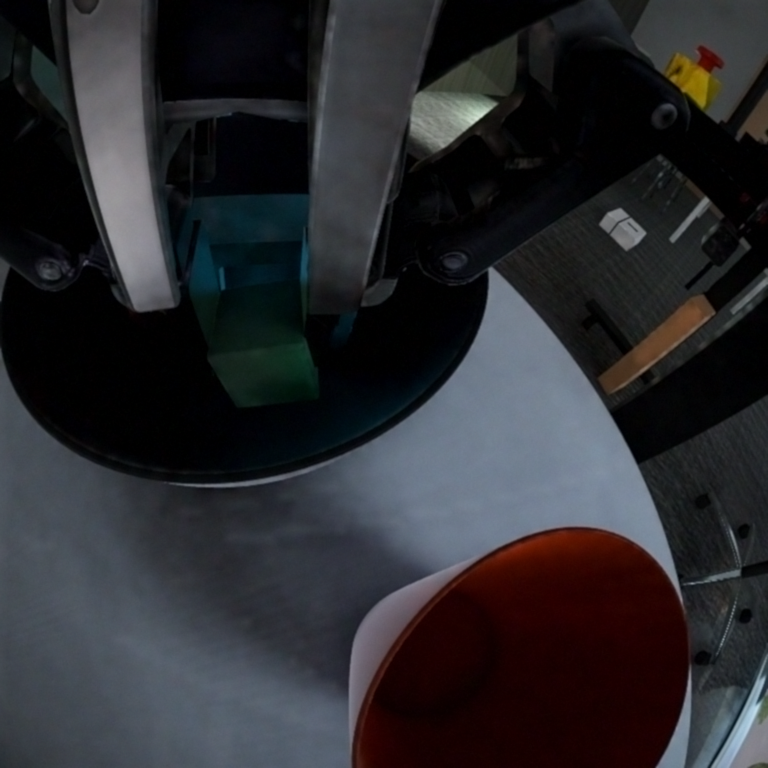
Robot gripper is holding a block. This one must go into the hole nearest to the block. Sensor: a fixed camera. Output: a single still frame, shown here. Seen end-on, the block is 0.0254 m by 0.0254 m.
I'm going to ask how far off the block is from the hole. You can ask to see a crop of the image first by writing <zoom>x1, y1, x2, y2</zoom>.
<zoom>190, 200, 410, 420</zoom>
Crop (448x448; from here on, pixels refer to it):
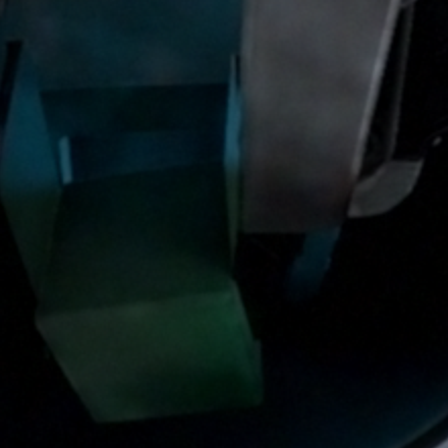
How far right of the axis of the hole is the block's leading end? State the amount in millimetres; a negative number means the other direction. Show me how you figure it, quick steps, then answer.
Leading end at [164, 228], hole at [160, 198]
Gap along the axis ≈ 4.5 mm
Pushed straight in, it lands at [162, 205]
Its miss has a component of 1.6 px right
Scale that way ≈ 6.5 px/mm
Offset = 1.6 / 6.5 = 0.2 mm
So: 0.2
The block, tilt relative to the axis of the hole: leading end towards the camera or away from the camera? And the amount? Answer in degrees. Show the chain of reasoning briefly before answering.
If it were straight, the block would be seen about 52° from end-on
It's seen about 46° from end-on
Its tail end leans 52 - 46 = 6° towards the camera, so its leading end points away from the camera
So: 6° away
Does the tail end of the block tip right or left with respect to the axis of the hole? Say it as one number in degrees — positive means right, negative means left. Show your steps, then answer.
Leading end at [164, 228]
20 mm back along its center line: [156, 335]
If it were straight, that would be at [176, 343]
The difference has a component of 18.6 px left
At about 7.3 px/mm, that's 18.6 / 7.3 = 2.5 mm
Its tail end leans asin(2.5 / 20) = 7° that way, so its leading end points right
So: -7
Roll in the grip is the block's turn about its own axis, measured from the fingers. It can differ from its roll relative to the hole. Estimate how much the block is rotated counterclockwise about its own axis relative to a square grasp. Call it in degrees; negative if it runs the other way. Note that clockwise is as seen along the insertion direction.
12
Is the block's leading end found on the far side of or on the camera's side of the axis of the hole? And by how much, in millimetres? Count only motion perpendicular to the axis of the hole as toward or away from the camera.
1.7 mm to the far side
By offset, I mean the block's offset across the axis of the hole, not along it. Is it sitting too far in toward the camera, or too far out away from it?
Too far out away from it
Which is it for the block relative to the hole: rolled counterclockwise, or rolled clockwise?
Counterclockwise
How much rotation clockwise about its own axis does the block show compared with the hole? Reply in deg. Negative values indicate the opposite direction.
-14
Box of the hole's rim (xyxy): [58, 128, 265, 262]
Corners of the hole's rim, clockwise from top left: [58, 136], [265, 128], [243, 250], [73, 262]
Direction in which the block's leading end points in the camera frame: [-0.13, -0.83, 0.54]
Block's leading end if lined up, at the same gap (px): [162, 221]
